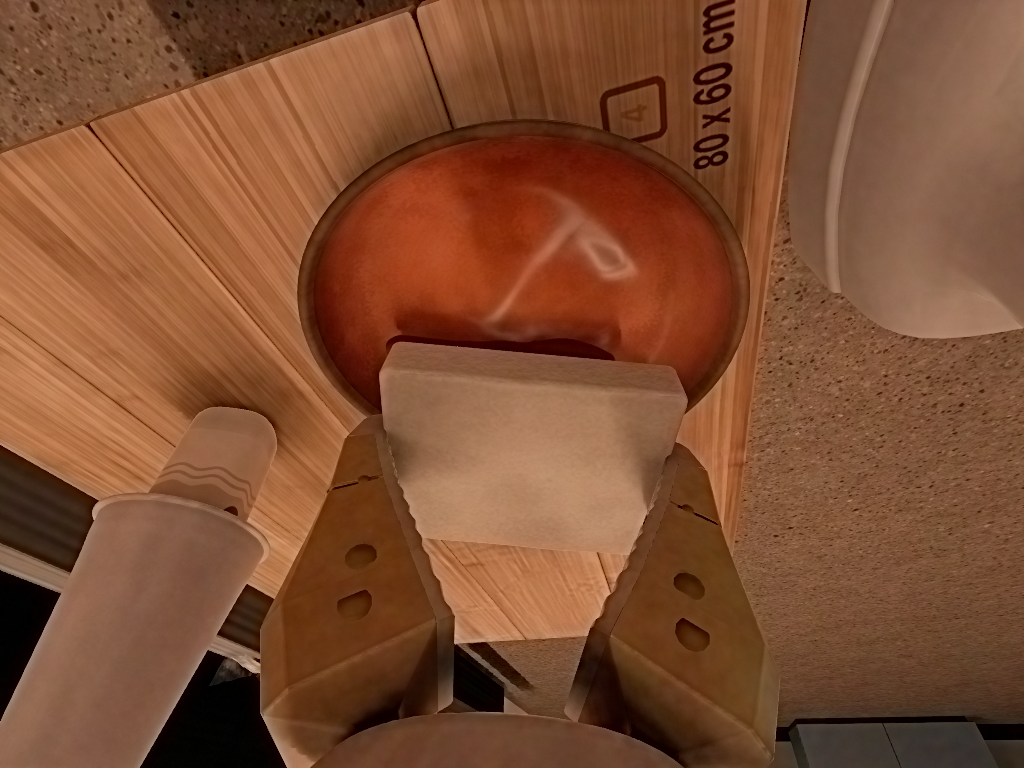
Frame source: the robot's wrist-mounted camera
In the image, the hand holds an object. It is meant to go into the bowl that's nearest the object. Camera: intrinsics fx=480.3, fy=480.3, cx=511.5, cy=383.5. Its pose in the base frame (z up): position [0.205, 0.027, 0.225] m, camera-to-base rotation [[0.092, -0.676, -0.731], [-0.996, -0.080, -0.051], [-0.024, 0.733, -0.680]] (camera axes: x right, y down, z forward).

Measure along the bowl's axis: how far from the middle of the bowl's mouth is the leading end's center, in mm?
63 mm
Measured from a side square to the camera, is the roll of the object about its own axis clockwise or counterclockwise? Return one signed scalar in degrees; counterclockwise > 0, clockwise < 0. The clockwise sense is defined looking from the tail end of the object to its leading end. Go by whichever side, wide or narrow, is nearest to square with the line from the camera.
-4
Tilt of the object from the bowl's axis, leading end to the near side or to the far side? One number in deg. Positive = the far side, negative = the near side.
13
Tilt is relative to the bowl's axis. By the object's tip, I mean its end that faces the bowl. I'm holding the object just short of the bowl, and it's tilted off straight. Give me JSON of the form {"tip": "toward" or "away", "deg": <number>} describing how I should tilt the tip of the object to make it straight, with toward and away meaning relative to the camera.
{"tip": "toward", "deg": 13}
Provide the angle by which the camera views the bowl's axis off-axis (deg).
43°
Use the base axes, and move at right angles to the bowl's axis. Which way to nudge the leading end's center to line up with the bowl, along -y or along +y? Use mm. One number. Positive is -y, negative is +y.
-1
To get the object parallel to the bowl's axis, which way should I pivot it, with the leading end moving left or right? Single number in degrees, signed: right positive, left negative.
-1
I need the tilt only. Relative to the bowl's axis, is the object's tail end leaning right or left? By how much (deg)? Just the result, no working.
Left, 1°
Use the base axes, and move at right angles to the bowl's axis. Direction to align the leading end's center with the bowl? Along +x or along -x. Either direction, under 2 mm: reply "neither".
-x
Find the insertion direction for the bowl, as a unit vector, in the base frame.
[0.00, 0.00, -1.00]
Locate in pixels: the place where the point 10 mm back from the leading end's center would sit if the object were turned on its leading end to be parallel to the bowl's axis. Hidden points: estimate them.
(525, 462)
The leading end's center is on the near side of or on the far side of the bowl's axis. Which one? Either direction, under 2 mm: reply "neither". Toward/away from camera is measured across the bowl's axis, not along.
Near side
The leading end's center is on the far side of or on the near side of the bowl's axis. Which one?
Near side
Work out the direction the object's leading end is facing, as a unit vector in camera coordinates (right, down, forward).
[0.04, -0.56, 0.82]
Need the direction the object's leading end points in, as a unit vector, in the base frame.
[-0.22, -0.04, -0.98]
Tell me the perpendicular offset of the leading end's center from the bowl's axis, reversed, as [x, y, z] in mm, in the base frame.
[-12.8, 1.5, 0.0]
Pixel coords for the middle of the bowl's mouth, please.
(520, 349)
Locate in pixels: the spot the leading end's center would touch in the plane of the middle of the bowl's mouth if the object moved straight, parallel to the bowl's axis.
(526, 329)
